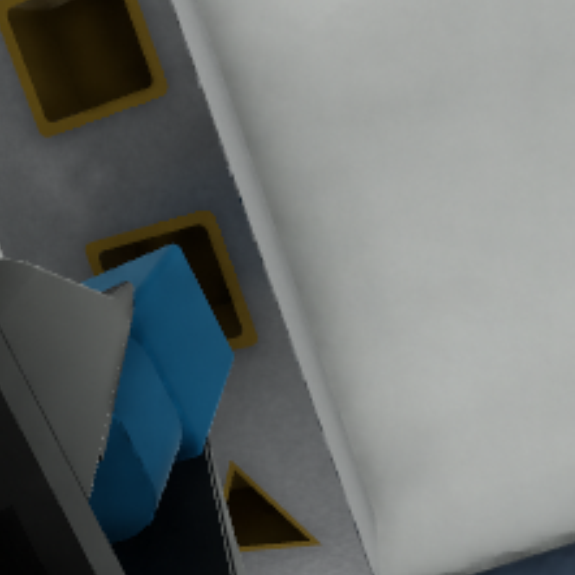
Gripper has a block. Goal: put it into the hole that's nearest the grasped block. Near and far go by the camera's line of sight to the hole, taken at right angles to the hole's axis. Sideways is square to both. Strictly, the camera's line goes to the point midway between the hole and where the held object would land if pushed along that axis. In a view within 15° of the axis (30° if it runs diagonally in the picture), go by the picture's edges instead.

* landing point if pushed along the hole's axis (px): (172, 286)
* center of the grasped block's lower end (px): (150, 322)

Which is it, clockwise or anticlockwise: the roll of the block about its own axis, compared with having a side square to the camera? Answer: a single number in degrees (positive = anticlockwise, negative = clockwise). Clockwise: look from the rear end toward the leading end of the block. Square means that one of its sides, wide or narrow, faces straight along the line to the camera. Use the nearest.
-32

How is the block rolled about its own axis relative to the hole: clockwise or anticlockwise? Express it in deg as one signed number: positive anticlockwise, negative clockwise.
7

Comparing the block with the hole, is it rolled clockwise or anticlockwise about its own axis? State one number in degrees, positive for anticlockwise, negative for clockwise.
7
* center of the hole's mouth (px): (169, 293)
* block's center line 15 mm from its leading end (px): (132, 350)
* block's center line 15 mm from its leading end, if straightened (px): (132, 351)

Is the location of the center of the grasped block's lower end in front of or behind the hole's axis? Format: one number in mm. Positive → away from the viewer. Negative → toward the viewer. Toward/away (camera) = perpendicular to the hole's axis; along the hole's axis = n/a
-2

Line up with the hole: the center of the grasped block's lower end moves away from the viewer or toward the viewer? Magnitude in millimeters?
2 mm away
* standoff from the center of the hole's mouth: 23 mm
